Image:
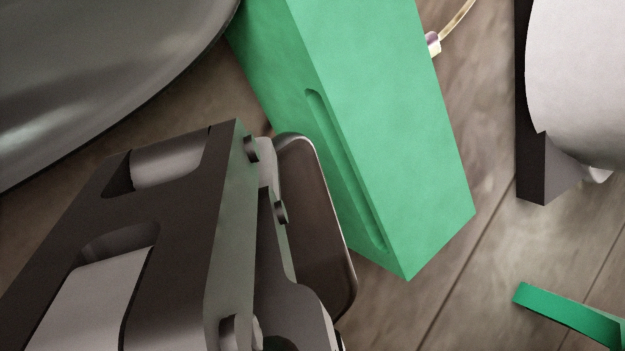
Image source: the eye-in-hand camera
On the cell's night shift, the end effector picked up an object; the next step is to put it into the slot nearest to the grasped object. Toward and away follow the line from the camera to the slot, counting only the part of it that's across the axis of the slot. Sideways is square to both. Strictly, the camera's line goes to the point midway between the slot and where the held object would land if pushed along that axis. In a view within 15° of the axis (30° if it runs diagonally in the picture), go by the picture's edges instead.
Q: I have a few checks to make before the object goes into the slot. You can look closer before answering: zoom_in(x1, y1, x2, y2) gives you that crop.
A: zoom_in(170, 20, 470, 320)
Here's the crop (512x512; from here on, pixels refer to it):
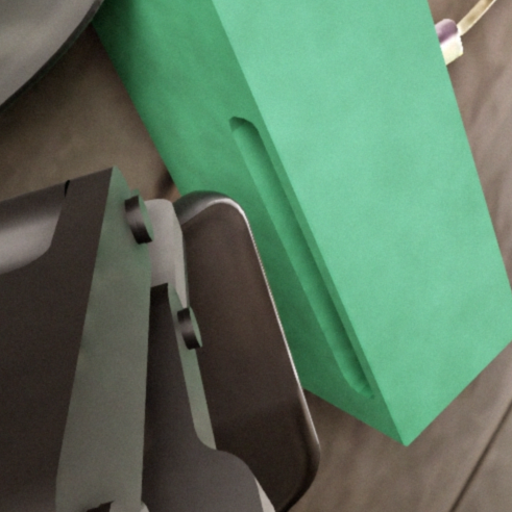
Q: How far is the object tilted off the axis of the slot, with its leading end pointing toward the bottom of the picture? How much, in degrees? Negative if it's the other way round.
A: 0
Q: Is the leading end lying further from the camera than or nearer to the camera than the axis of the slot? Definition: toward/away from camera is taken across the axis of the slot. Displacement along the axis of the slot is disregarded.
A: Further
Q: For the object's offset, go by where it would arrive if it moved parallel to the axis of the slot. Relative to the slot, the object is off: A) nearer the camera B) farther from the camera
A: B
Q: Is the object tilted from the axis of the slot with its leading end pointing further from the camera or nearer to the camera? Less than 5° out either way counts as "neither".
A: Further
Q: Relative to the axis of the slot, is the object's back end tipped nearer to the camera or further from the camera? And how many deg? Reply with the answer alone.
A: 13° nearer
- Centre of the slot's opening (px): (307, 271)
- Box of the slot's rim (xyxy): [233, 116, 370, 398]
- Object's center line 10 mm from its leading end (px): (242, 361)
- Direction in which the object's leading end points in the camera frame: [0.66, -0.52, 0.54]
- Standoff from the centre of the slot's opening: 12.0 mm
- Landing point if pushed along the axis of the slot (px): (318, 295)
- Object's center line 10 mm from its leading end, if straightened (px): (239, 364)
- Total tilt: 13°
